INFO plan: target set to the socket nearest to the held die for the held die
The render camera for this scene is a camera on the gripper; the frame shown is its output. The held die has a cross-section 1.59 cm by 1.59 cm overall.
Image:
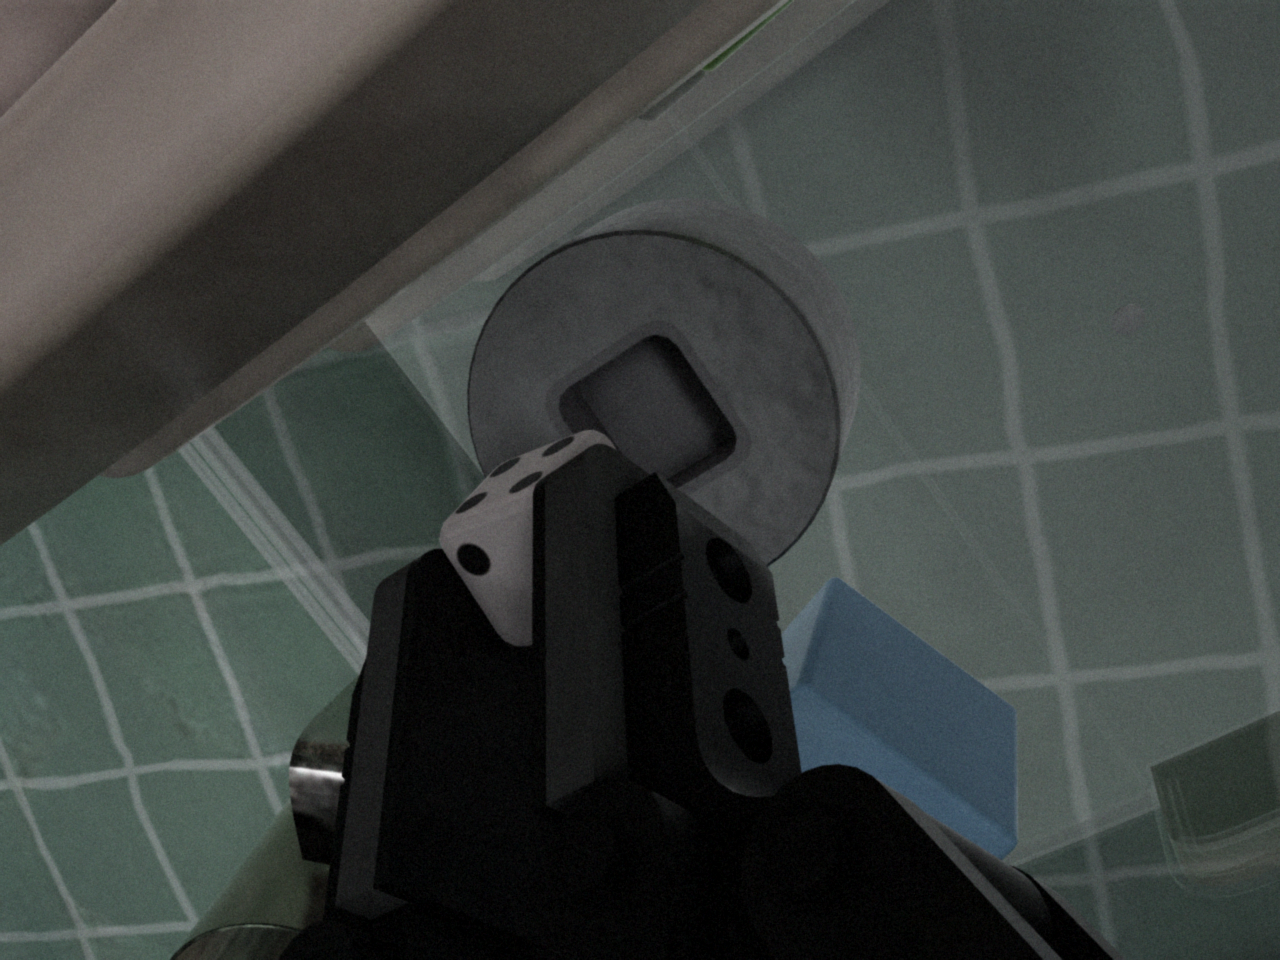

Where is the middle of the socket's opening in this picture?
(646, 423)
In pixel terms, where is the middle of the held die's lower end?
(586, 499)
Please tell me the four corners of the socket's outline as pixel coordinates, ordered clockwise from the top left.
(549, 399), (663, 325), (746, 447), (630, 515)
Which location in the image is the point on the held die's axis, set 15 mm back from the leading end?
(524, 575)
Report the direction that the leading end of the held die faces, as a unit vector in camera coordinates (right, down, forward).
[0.38, -0.49, 0.79]
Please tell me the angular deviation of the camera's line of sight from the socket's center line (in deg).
23°
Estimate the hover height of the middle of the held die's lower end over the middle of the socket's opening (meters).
0.0309 m
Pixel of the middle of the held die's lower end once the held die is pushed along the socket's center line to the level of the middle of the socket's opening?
(655, 412)
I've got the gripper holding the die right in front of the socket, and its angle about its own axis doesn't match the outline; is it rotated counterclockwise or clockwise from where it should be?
It's rotated 7° clockwise from where it should be.
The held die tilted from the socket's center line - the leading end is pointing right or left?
Right
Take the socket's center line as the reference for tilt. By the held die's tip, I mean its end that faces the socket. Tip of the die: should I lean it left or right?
Left.
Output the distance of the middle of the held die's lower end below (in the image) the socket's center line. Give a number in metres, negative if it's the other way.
-0.0015
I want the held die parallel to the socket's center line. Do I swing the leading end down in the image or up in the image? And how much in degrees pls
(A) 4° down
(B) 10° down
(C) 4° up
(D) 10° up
B
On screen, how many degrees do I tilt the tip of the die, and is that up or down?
10°, down
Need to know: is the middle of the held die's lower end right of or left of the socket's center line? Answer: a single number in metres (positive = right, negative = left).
0.0011
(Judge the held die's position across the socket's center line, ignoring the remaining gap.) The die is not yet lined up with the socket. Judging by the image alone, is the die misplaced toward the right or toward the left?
Toward the right
